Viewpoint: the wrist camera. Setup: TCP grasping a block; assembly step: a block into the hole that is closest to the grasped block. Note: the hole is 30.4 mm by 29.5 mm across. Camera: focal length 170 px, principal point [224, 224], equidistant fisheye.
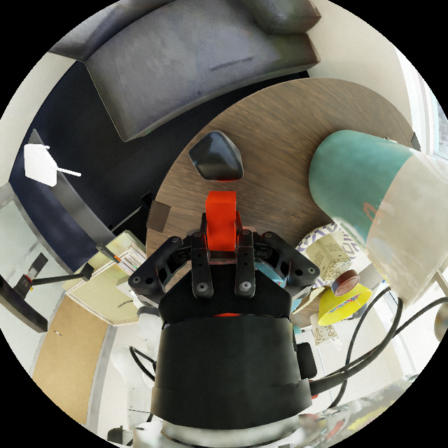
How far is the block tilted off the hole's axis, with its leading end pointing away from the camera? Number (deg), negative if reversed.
0

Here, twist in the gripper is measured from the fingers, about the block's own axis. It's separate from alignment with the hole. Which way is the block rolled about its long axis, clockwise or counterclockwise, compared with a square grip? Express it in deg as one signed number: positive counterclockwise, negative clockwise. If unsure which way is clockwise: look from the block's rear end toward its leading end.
-7
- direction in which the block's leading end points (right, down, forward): [0.02, 0.84, 0.55]
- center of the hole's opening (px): [222, 249]
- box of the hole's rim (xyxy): [209, 240, 237, 258]
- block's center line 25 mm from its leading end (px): [222, 225]
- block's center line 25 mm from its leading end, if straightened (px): [223, 225]

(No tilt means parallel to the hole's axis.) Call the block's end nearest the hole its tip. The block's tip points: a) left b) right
b
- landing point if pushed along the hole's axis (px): [222, 244]
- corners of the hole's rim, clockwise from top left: [210, 240], [234, 240], [237, 258], [209, 258]

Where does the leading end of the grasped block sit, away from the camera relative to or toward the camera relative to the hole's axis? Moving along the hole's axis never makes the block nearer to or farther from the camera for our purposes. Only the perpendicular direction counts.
away
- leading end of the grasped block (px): [222, 242]
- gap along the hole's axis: 1.8 mm

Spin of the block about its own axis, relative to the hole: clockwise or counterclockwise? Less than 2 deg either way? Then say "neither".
clockwise

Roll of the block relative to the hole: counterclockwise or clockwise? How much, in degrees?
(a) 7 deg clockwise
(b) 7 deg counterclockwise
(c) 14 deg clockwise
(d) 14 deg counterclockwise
a
